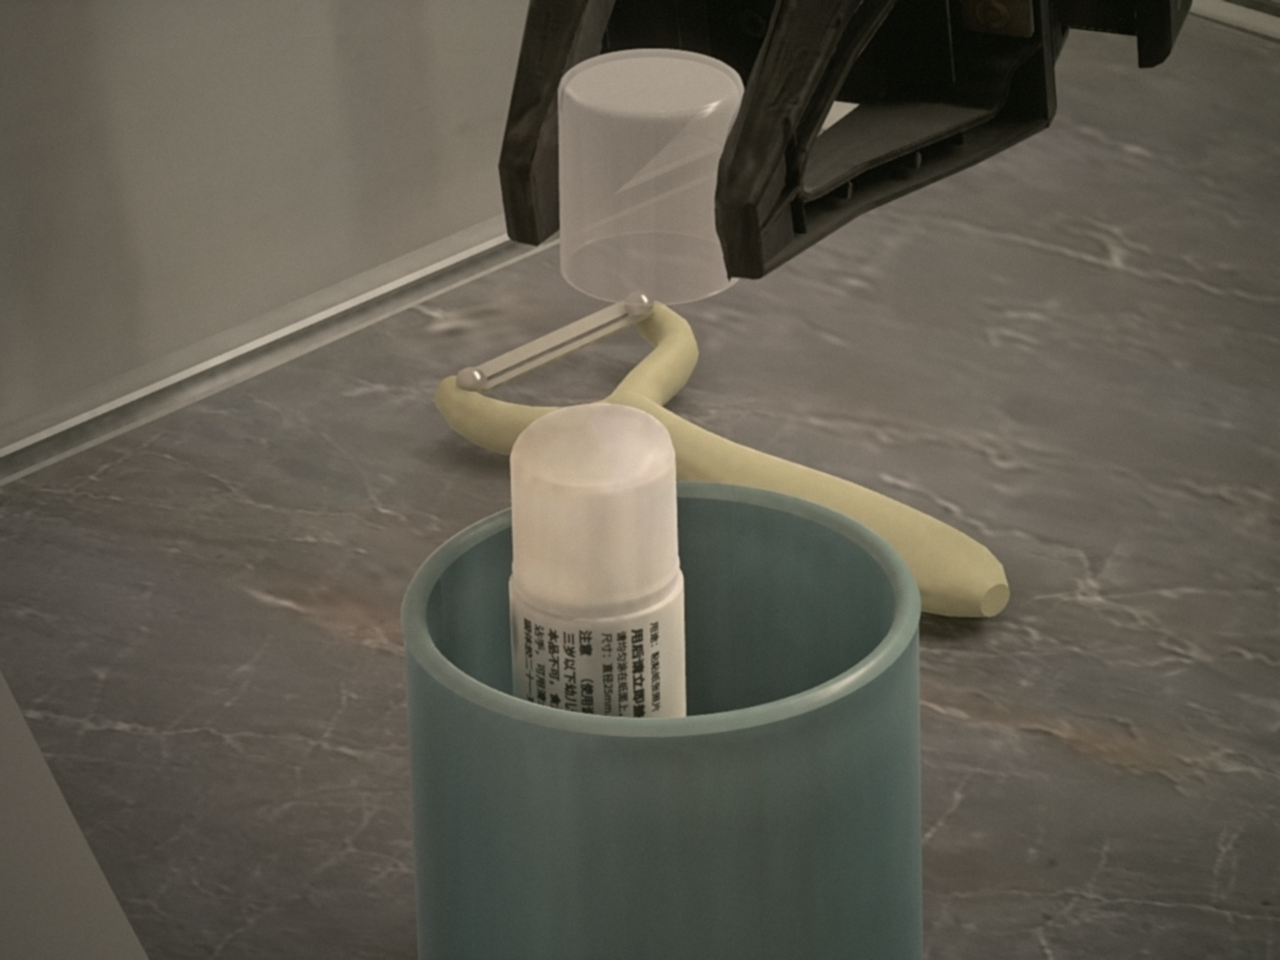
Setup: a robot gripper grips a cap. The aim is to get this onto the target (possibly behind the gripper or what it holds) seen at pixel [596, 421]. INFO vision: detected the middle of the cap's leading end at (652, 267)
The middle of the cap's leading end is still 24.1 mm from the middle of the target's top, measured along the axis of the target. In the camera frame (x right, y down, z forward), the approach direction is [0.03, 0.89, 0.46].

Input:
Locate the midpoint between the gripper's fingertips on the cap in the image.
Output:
(634, 217)
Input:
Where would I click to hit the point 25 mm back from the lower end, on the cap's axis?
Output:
(651, 99)
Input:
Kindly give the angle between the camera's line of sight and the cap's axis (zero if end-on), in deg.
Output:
66 deg
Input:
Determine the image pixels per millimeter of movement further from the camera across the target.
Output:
3.1
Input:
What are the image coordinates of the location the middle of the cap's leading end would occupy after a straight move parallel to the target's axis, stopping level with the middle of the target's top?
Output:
(657, 423)
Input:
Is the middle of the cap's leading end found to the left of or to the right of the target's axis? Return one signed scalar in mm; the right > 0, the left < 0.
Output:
8
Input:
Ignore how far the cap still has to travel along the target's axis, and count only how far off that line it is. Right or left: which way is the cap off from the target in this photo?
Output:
It's off to the right.
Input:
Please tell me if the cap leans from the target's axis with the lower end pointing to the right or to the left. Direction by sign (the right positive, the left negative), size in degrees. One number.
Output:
-1
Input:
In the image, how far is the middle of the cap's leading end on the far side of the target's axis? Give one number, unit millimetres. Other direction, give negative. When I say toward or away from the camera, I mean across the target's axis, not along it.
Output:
-1
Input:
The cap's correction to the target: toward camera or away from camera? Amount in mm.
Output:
Away from camera, 1 mm.
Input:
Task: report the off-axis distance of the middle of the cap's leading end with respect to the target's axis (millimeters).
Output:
9 mm
